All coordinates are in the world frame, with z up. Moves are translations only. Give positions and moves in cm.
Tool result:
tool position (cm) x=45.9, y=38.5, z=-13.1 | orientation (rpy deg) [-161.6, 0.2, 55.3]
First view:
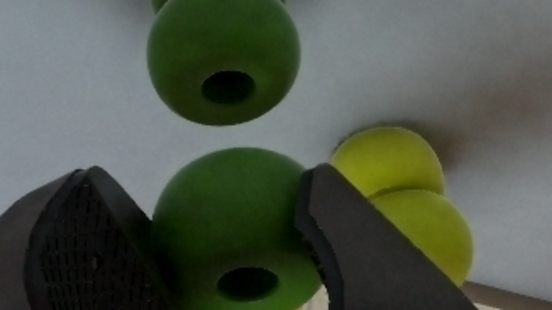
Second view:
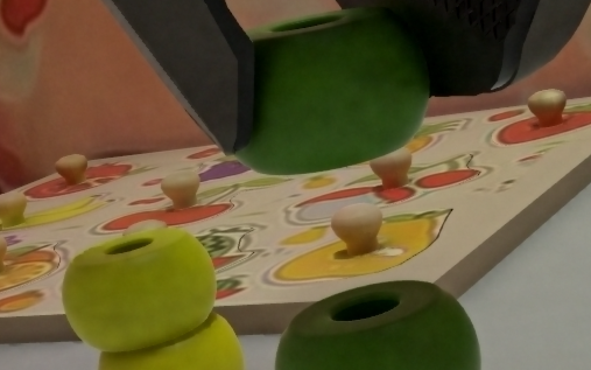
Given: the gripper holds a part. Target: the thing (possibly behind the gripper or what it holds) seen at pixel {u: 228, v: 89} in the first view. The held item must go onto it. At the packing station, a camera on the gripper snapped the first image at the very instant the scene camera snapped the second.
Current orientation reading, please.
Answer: [-161.6, 0.2, 55.3]

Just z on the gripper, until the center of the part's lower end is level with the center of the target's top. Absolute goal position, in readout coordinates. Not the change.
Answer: x=45.9, y=38.5, z=-15.5
